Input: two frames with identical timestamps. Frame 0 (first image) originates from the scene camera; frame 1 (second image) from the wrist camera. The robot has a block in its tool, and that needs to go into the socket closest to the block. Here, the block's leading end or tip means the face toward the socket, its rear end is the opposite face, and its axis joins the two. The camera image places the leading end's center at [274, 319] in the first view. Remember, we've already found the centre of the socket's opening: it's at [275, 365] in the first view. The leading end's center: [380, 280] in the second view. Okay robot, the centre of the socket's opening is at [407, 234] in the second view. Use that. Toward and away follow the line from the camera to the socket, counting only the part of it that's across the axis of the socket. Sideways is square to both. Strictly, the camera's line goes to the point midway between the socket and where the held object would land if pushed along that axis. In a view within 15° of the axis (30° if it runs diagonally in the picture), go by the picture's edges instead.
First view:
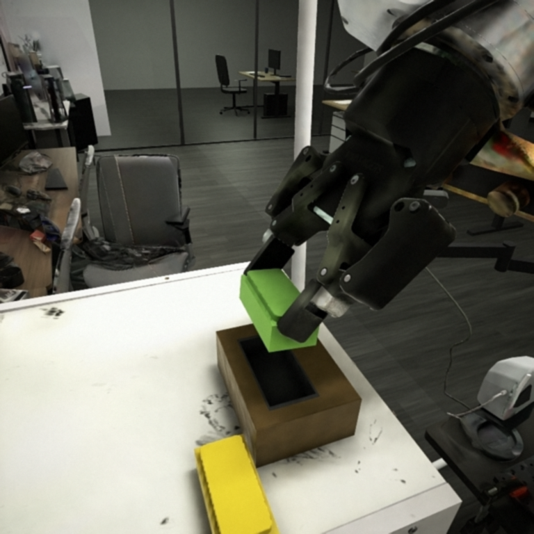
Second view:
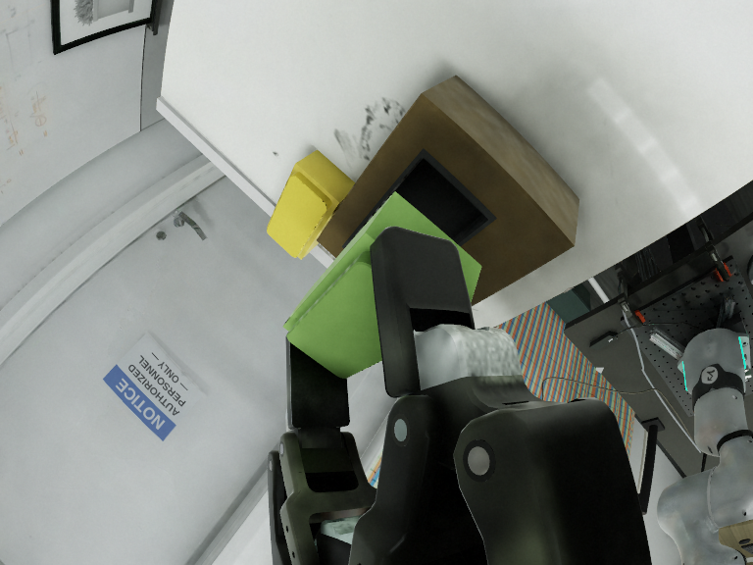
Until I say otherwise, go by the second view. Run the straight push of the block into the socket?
Not yet. Swing the block's rear end 5.7° left, pivoting on its leading end. Shift the block 3 mm left and 8 mm away from the camera. Then push it straight in.
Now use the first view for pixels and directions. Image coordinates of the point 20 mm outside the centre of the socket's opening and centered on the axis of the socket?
[276, 344]
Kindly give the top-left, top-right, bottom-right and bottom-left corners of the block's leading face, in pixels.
[239, 297], [279, 293], [316, 345], [268, 352]
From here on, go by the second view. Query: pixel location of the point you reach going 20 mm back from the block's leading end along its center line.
[354, 325]
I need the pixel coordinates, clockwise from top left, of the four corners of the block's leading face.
[395, 191], [482, 266], [370, 338], [308, 291]
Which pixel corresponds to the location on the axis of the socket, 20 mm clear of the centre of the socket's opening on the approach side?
[385, 262]
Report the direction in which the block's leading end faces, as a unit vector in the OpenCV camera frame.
[0.39, -0.67, 0.64]
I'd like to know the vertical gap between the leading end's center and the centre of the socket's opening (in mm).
35 mm
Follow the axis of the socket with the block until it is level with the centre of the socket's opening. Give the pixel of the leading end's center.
[422, 226]
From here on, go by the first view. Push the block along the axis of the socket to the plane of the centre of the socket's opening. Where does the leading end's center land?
[272, 357]
